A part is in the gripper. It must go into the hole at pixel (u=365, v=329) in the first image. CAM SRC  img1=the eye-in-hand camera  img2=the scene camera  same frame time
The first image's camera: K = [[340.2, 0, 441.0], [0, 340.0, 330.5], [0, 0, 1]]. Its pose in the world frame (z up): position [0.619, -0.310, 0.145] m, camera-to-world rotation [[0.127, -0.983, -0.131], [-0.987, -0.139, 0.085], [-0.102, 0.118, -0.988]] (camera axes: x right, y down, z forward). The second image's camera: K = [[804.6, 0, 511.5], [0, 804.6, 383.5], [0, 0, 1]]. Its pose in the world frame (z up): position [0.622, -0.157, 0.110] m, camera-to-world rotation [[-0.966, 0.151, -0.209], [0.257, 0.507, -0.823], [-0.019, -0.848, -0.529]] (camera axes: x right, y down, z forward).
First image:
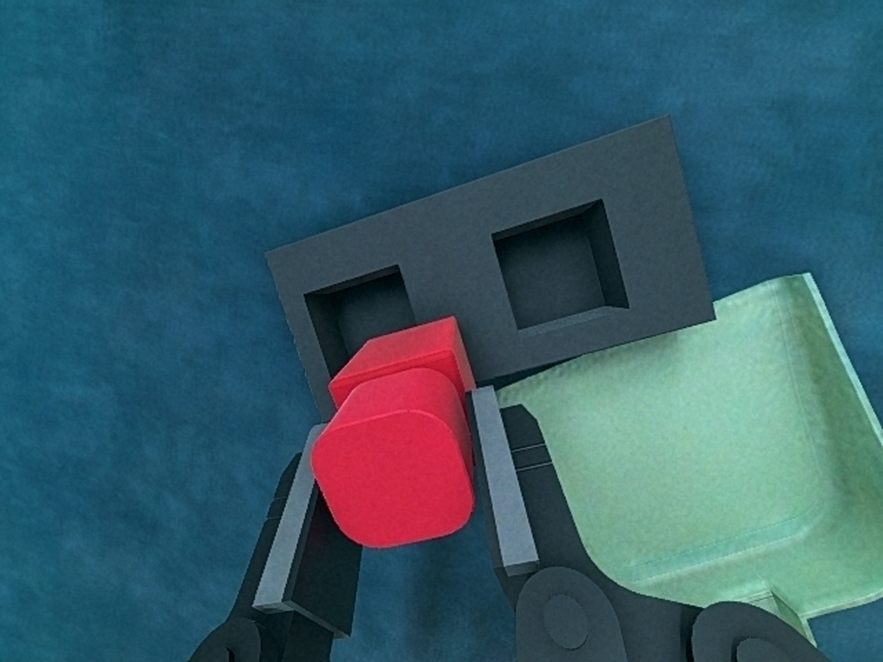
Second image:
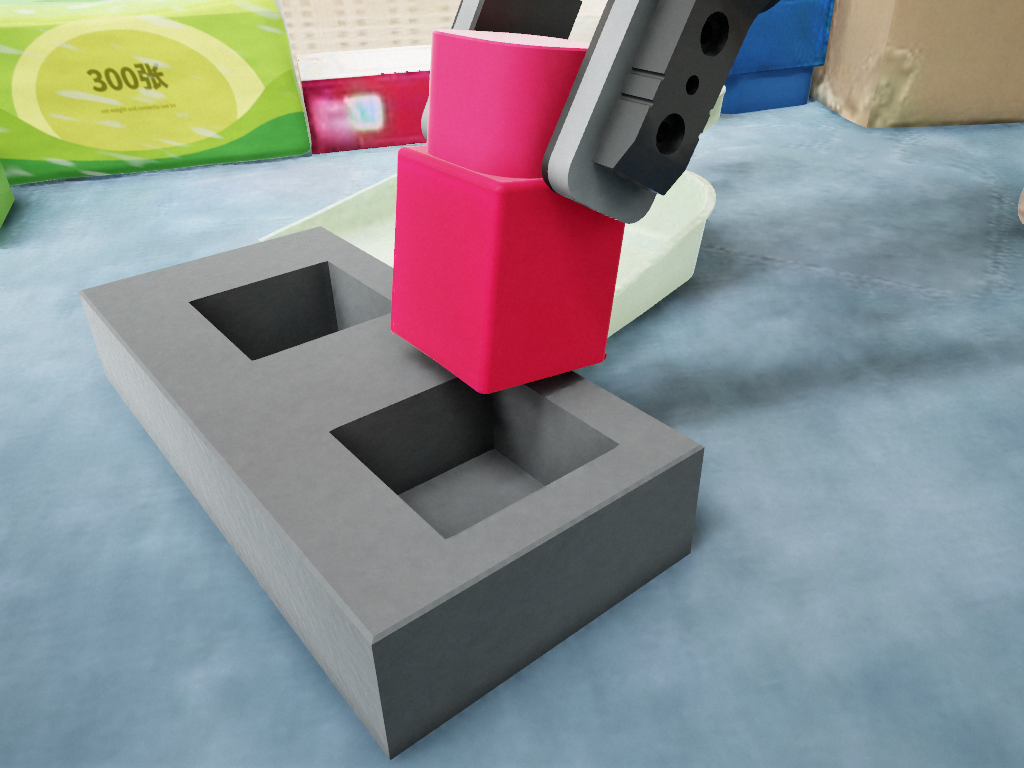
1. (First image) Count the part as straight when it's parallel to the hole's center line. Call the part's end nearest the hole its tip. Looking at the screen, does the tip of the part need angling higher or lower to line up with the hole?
Lower
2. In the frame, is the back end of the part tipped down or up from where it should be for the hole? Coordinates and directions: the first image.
down
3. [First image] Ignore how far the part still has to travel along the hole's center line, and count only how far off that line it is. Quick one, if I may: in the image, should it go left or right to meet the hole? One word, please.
left
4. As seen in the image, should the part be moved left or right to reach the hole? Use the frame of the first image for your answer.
Left
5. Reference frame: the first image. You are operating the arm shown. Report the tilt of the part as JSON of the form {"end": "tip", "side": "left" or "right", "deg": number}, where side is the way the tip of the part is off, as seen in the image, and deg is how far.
{"end": "tip", "side": "left", "deg": 3}
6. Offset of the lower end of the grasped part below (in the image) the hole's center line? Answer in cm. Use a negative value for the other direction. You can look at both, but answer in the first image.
1.36
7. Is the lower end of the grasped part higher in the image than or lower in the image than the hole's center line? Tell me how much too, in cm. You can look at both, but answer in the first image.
1.36 cm lower
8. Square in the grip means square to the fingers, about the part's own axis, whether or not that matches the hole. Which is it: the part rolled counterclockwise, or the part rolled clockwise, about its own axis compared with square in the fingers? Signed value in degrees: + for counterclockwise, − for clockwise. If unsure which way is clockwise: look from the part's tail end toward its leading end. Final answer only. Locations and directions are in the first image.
1
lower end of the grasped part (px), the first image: (424, 369)
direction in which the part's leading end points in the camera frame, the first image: [0.05, -0.26, 0.97]
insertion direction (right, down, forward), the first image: [0.10, -0.12, 0.99]
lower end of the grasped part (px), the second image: (497, 347)
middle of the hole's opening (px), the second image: (471, 438)
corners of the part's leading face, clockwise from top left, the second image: (389, 333), (509, 309), (606, 361), (482, 396)
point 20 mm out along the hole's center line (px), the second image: (466, 339)
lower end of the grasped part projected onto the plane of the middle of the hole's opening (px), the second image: (497, 364)
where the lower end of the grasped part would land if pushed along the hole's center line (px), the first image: (425, 367)
